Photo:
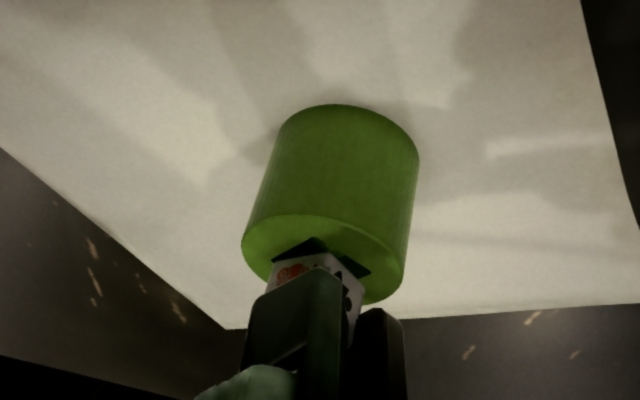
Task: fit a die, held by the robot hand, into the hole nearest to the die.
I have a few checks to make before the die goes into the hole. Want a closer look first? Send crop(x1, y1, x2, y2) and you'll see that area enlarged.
crop(210, 170, 410, 370)
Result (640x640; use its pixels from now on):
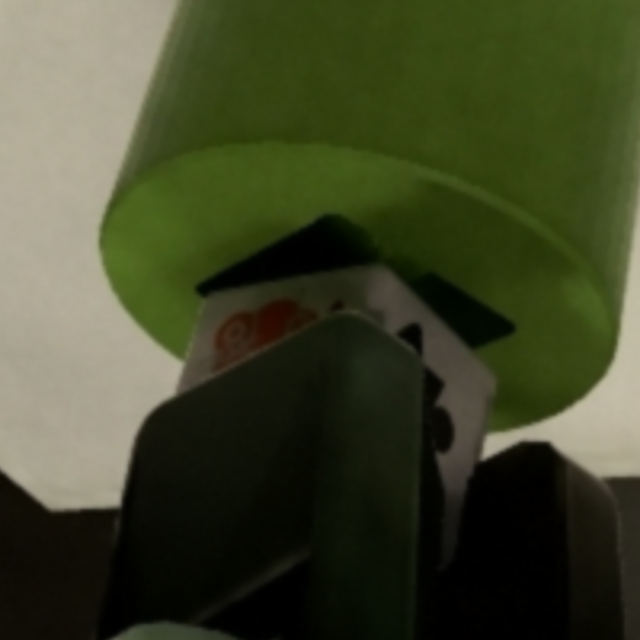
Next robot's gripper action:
Twist the die 17 degrees anticlockwise, as seen from its rear end. Then push it straight in.
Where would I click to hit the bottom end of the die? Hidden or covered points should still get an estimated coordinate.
[353, 330]
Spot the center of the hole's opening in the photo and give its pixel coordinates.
[352, 308]
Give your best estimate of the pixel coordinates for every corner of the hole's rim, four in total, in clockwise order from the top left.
[188, 289], [334, 210], [523, 328], [368, 394]
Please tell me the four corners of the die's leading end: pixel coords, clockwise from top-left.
[200, 287], [385, 254], [505, 373], [324, 397]
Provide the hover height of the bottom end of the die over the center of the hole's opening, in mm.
1.8
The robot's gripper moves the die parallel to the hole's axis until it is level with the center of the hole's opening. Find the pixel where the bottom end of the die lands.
[358, 309]
